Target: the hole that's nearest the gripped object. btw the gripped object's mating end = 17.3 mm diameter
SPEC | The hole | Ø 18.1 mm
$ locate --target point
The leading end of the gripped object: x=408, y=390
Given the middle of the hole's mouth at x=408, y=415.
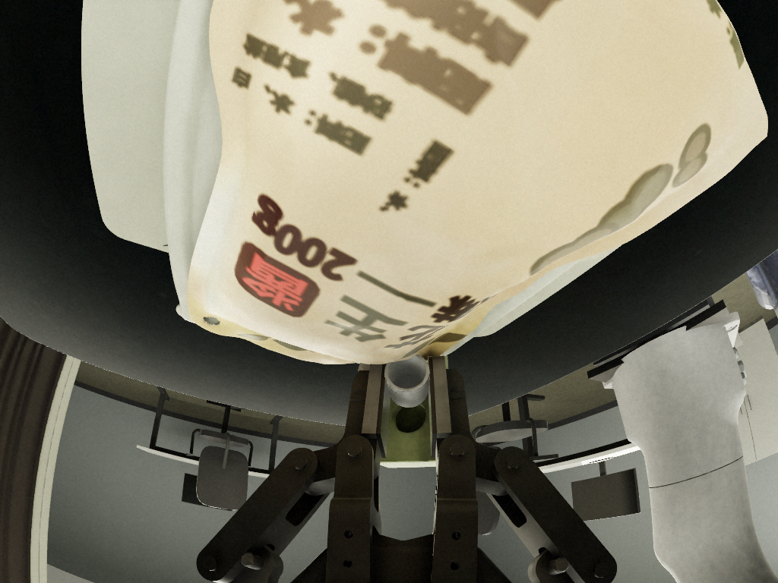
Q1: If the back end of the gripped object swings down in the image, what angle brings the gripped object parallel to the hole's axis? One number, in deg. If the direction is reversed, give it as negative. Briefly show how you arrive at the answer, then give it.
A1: Leading end at x=408, y=390
10 mm back along its center line: x=407, y=380
If it were straight, that would be at x=404, y=383
The difference has a component of 2.4 px up in the image
At about 2.3 px/mm, that's 2.4 / 2.3 = 1.0 mm
Its back end leans asin(1.0 / 10) = 6° that way, so its leading end points down in the image
Answer: 6

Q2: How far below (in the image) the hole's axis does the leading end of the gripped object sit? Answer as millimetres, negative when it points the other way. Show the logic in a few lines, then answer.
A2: Leading end at x=408, y=390, hole at x=408, y=415
Gap along the axis ≈ 30.2 mm
Pushed straight in, it lands at x=419, y=407
Its miss has a component of 7.4 px up in the image
Scale that way ≈ 1.86 px/mm
Offset = 7.4 / 1.86 = 4.0 mm
Answer: -4.0

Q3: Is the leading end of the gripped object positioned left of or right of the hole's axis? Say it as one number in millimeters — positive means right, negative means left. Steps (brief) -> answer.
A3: Leading end at x=408, y=390, hole at x=408, y=415
Gap along the axis ≈ 30.2 mm
Pushed straight in, it lands at x=419, y=407
Its miss has a component of 11.4 px right
Scale that way ≈ 1.94 px/mm
Offset = 11.4 / 1.94 = 5.9 mm
Answer: 5.9

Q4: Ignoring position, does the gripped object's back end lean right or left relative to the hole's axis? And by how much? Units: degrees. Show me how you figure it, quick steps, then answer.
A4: Leading end at x=408, y=390
10 mm back along its center line: x=407, y=380
If it were straight, that would be at x=404, y=383
The difference has a component of 3.5 px right
At about 2.43 px/mm, that's 3.5 / 2.43 = 1.4 mm
Its back end leans asin(1.4 / 10) = 8° that way, so its leading end points left
Answer: Right, 8 degrees

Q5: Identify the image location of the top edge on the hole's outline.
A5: x=407, y=398

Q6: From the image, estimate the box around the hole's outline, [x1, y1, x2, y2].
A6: [390, 398, 425, 432]

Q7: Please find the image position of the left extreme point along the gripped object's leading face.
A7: x=389, y=390

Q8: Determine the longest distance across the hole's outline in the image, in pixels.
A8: 36 px

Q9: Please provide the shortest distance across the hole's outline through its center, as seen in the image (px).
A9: 33 px

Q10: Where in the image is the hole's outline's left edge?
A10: x=390, y=416

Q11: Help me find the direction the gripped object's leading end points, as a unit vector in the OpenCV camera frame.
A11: [0.09, 0.64, 0.76]

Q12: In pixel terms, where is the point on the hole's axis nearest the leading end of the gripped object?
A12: x=395, y=400
